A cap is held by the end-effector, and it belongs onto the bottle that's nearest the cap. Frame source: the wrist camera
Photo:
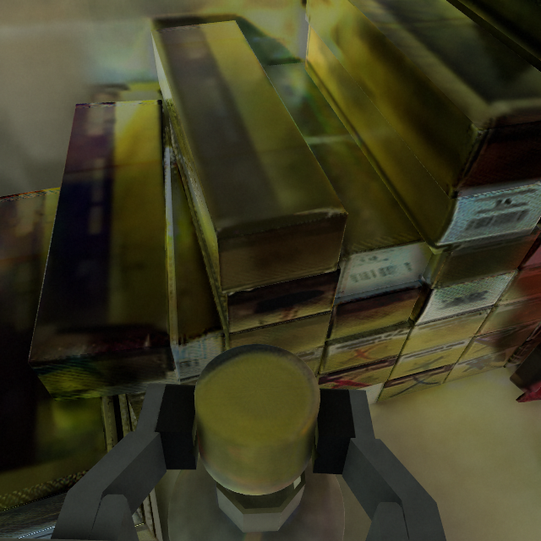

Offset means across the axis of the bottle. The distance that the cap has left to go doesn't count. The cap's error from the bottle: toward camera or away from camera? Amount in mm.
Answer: Away from camera, 4.8 mm.
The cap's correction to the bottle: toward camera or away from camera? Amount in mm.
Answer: Toward camera, 4.8 mm.
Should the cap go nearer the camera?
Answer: Yes
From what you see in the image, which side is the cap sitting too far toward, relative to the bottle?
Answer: The left
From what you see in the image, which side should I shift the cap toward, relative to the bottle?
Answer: The right
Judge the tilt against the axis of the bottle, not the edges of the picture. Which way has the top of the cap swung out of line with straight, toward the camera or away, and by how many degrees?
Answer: Away from the camera, 10.5°
